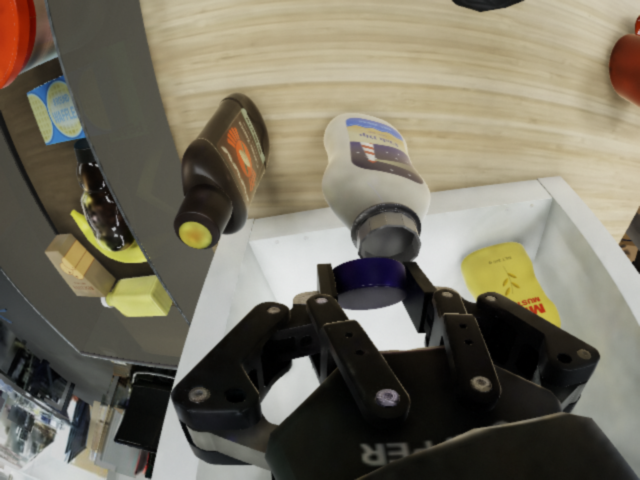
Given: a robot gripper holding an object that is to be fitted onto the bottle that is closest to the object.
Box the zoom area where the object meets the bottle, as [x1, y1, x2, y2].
[270, 190, 450, 370]
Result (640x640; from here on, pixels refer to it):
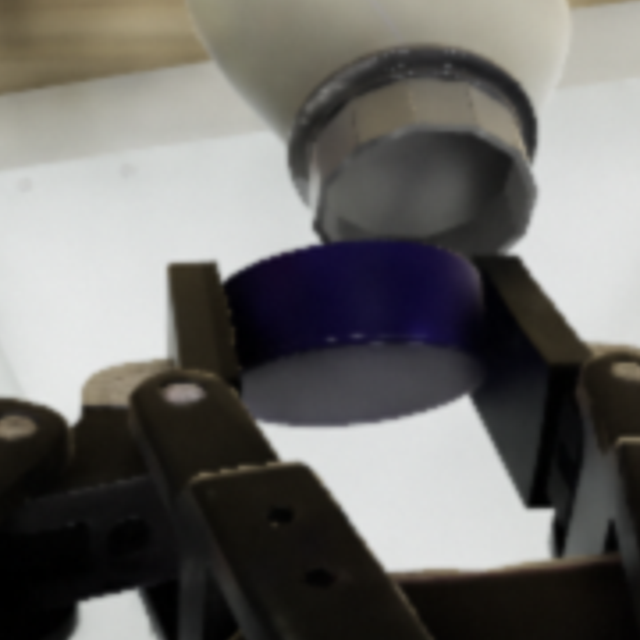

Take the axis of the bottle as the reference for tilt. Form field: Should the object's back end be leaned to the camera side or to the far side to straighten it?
The back end should be leaned 20° to the camera side.

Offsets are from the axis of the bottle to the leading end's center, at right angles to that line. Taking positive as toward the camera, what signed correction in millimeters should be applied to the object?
+4.6 mm

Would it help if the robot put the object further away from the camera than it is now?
No
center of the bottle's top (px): (426, 211)
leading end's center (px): (345, 298)
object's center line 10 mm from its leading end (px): (351, 362)
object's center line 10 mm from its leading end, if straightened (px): (350, 350)
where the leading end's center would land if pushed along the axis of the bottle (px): (339, 247)
